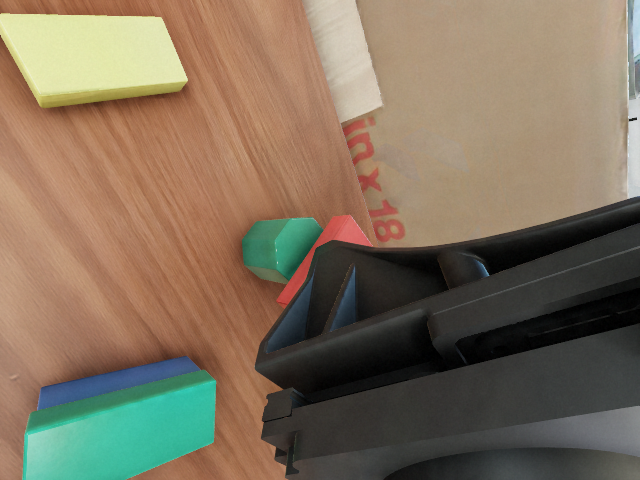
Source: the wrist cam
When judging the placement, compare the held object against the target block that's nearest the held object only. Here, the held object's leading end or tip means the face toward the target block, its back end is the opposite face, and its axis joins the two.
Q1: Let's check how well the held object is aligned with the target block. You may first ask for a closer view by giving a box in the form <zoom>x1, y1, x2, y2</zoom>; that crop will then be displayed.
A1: <zoom>210, 190, 380, 360</zoom>
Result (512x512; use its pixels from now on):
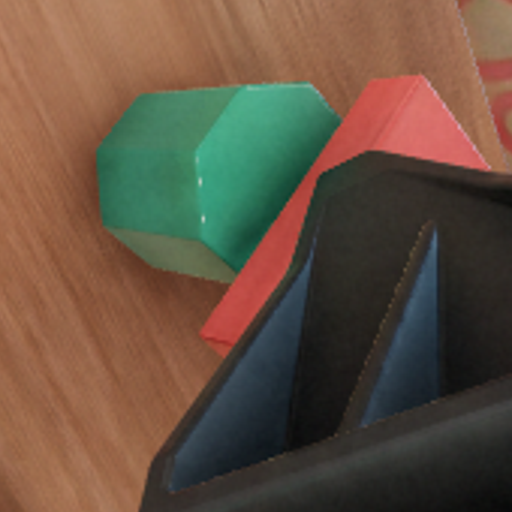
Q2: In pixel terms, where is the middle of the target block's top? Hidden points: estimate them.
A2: (284, 183)
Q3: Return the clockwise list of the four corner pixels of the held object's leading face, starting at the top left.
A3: (369, 77), (442, 172), (295, 422), (194, 334)
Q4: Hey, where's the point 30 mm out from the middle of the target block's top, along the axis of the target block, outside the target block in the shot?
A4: (397, 191)
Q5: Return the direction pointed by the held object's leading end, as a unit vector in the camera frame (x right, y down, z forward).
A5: [-0.66, 0.00, 0.75]
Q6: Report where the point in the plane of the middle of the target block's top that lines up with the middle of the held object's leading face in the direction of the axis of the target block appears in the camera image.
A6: (318, 241)
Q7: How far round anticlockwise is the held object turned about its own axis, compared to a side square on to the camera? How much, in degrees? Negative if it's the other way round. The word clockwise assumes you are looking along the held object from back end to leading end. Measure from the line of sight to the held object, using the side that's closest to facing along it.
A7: -32.6
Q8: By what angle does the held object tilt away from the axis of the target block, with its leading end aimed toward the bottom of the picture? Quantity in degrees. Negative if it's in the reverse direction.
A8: 0.8
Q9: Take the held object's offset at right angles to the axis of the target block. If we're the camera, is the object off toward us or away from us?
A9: away from us
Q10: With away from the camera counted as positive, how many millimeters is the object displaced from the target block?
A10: 10 mm
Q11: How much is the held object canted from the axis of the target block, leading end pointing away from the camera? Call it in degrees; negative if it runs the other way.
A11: -0.5
